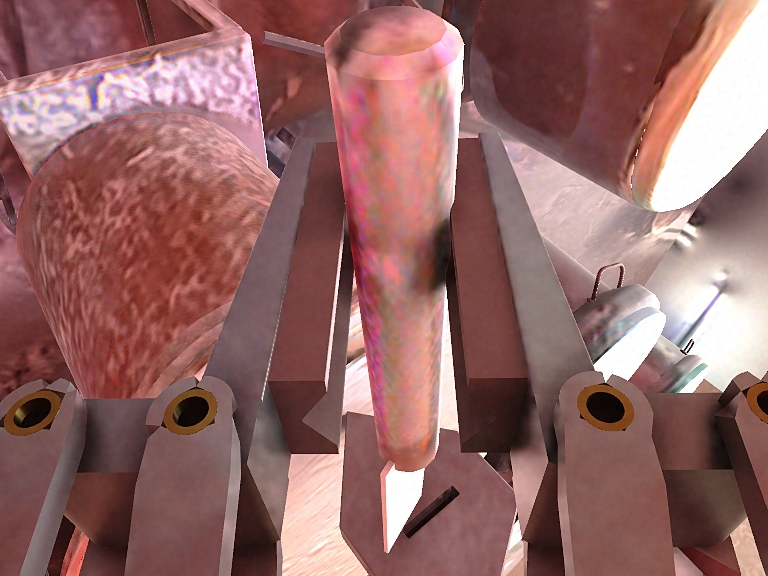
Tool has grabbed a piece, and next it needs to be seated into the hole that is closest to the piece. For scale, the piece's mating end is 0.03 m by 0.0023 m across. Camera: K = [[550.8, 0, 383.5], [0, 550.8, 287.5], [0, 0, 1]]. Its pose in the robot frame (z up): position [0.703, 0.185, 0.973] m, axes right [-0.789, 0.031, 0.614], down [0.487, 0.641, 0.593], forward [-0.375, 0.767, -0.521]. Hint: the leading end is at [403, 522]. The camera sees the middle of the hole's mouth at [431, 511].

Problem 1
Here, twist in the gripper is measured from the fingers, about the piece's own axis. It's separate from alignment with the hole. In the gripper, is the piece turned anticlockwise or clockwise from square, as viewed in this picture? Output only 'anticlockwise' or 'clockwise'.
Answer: clockwise
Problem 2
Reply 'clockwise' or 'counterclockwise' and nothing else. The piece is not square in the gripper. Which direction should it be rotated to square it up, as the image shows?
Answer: counterclockwise
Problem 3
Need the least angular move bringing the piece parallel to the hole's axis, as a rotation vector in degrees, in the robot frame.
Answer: [1, 0, 0]
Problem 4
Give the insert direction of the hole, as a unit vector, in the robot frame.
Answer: [0.00, 1.00, 0.00]
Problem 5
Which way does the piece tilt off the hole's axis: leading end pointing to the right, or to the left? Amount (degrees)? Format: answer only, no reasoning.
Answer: 0°
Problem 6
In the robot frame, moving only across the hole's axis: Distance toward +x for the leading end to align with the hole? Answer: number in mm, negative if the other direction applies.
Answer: -16.3
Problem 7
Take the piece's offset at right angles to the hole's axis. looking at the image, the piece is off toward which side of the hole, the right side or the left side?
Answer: the left side
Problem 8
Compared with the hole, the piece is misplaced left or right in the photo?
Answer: Left
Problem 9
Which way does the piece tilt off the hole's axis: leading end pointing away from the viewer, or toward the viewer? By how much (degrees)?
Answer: away, 1°
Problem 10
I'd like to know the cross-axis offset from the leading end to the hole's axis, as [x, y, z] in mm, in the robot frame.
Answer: [-16.3, 0.0, 1.2]
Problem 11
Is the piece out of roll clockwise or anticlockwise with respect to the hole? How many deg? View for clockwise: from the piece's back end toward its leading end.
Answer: anticlockwise, 19°
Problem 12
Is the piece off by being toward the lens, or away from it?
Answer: Toward the lens, 10.3 mm.
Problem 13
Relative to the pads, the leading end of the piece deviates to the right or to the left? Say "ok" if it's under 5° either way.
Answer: ok
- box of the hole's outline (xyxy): [400, 485, 460, 539]
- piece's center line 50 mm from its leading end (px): [403, 483]
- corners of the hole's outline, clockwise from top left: [400, 529], [452, 485], [460, 493], [408, 539]
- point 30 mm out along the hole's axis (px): [433, 488]
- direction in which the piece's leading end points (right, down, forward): [0.03, 0.63, 0.78]
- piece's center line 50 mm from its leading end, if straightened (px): [402, 481]
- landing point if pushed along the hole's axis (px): [403, 531]
